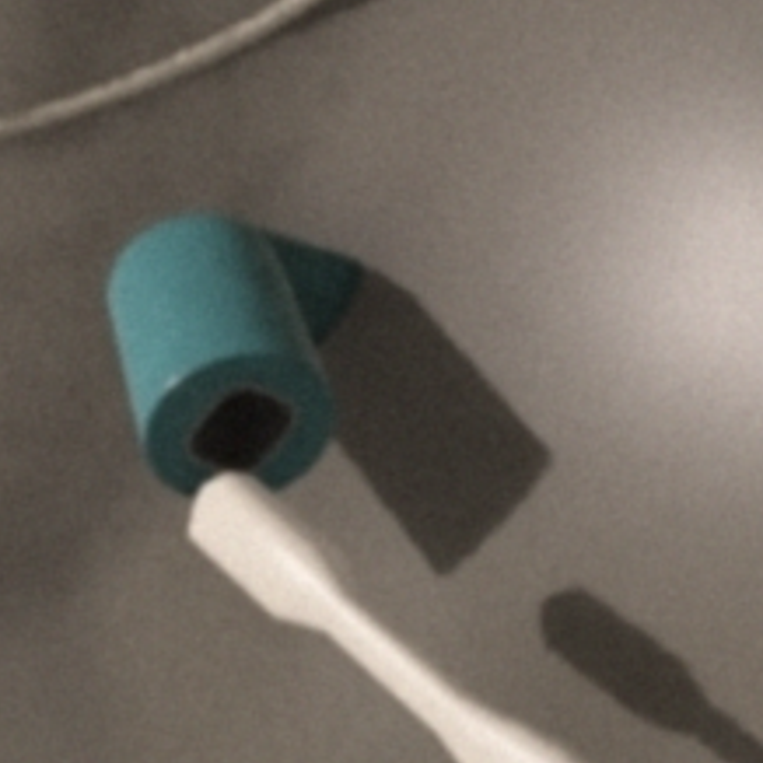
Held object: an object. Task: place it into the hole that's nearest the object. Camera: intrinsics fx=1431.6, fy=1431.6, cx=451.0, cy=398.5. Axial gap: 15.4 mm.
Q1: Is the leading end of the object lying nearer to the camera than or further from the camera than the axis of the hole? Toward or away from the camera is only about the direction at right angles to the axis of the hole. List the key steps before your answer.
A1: Leading end at [208, 495], hole at [241, 431]
Gap along the axis ≈ 15.4 mm
Pushed straight in, it lands at [190, 430]
Its miss has a component of 15.6 px nearer to the camera
Scale that way ≈ 4.82 px/mm
Offset = 15.6 / 4.82 = 3.2 mm
Answer: Nearer

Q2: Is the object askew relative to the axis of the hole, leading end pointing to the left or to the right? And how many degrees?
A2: 24° left

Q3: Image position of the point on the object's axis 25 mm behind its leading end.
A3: [310, 586]

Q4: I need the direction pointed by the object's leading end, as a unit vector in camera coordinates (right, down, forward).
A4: [-0.66, -0.46, 0.59]

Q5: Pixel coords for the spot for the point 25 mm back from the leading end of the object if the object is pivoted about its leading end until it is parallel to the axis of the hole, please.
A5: [242, 617]

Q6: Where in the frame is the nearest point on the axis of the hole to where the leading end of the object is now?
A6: [262, 495]

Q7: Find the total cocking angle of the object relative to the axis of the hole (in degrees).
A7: 24
